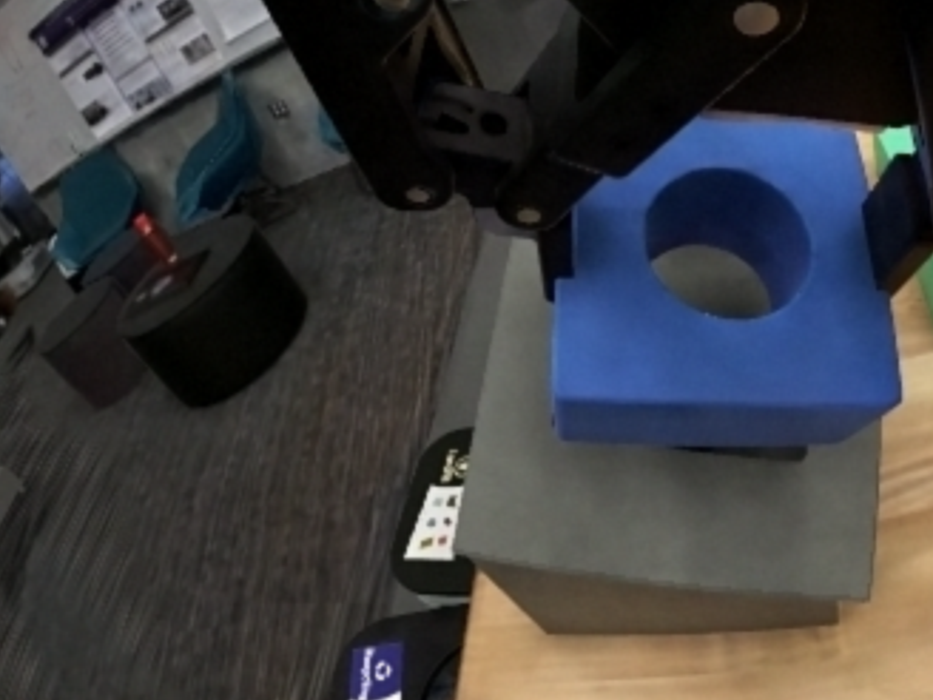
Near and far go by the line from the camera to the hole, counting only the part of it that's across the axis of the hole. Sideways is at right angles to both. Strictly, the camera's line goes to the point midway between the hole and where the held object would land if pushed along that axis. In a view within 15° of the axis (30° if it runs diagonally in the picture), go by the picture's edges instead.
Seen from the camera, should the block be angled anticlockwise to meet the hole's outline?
No

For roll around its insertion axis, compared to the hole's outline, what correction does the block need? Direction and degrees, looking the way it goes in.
Clockwise 6°

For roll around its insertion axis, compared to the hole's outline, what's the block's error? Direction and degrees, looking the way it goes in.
Counterclockwise 6°

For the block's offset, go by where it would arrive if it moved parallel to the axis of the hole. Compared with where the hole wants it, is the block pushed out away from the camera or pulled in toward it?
Pulled in

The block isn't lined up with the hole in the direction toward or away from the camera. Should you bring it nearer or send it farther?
Farther

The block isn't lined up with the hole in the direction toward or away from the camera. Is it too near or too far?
Too near
